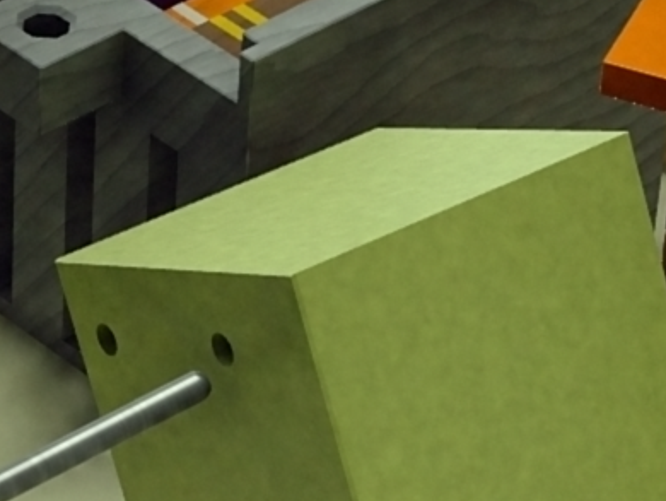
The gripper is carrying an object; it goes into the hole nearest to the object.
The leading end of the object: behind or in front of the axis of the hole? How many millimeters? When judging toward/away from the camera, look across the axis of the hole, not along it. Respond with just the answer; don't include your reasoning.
2.1 mm behind

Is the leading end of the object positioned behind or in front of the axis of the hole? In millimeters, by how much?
2.1 mm behind

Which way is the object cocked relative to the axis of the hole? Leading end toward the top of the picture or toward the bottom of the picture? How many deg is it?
3° up

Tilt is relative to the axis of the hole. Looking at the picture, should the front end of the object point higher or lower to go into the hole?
lower

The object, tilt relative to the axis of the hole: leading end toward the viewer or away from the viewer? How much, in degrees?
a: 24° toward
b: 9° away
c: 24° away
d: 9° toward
d

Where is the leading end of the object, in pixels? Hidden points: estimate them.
(208, 380)

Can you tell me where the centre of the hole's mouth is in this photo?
(222, 349)

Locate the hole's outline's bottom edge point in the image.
(229, 366)

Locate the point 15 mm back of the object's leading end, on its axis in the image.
(116, 427)

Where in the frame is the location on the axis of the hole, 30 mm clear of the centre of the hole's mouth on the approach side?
(44, 426)

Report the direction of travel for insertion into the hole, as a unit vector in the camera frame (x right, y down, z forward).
[0.76, -0.36, 0.54]

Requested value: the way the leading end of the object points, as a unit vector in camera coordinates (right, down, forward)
[0.81, -0.43, 0.40]

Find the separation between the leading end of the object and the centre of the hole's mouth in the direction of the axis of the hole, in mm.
2.7

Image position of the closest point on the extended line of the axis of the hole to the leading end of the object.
(206, 356)

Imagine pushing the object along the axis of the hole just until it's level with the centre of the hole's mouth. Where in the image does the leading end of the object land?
(224, 373)
